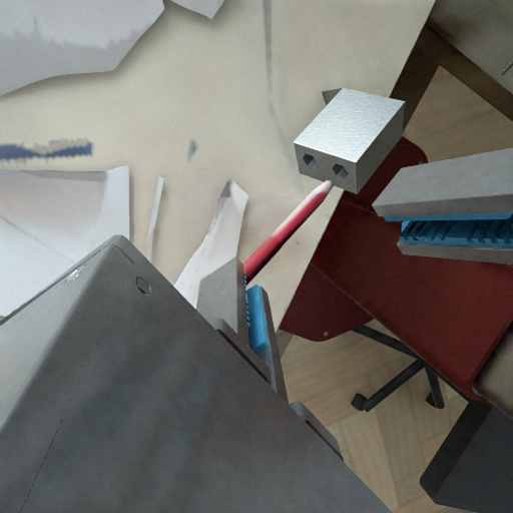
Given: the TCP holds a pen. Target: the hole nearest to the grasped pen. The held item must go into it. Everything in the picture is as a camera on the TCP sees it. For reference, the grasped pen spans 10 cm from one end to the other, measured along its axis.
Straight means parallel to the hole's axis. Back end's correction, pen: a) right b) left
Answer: a
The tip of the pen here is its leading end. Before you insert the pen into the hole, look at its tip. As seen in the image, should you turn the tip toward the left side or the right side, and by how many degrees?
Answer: The left side, 3.2 degrees
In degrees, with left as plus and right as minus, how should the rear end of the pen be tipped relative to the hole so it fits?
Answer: -3.2°
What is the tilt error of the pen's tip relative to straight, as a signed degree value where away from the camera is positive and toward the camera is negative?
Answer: -2.5°
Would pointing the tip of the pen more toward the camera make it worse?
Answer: Yes
